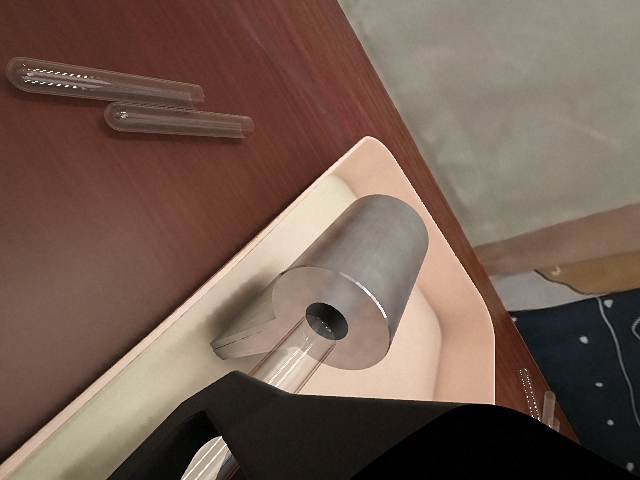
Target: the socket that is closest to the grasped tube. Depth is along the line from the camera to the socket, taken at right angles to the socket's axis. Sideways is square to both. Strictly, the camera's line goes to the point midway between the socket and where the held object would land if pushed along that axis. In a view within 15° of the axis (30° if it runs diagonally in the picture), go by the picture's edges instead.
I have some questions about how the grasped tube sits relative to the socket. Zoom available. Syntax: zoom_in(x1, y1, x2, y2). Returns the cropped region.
zoom_in(250, 280, 380, 410)
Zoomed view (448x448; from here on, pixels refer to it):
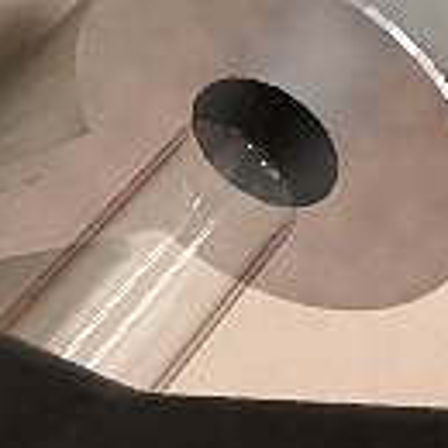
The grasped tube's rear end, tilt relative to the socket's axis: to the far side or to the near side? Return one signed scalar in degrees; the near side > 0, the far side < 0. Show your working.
If it were straight, the grasped tube would be seen about 52° from end-on
It's seen about 57° from end-on
Its rear end leans 57 - 52 = 5° to the far side, so its leading end points to the near side
=> -5
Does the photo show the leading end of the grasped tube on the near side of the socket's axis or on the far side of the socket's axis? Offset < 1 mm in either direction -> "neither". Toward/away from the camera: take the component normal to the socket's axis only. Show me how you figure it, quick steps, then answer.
Leading end at (234, 180), socket at (263, 144)
Gap along the axis ≈ 2.8 mm
Pushed straight in, it lands at (250, 157)
Its miss has a component of 18.6 px to the far side
Scale that way ≈ 8.04 px/mm
Offset = 18.6 / 8.04 = 2.3 mm
=> far side
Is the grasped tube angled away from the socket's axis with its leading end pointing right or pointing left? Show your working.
Leading end at (234, 180)
10 mm back along its center line: (158, 267)
If it were straight, that would be at (174, 272)
The difference has a component of 15.8 px left
At about 13.74 px/mm, that's 15.8 / 13.74 = 1.1 mm
Its rear end leans asin(1.1 / 10) = 6° that way, so its leading end points right
=> right
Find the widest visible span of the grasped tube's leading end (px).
149 px
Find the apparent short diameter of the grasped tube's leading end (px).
82 px
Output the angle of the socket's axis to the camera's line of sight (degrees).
50°
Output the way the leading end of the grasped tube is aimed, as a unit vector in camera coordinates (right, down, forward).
[0.56, -0.45, 0.70]
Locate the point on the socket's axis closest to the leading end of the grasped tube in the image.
(247, 167)
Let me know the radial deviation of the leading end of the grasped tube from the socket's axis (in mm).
2.3 mm
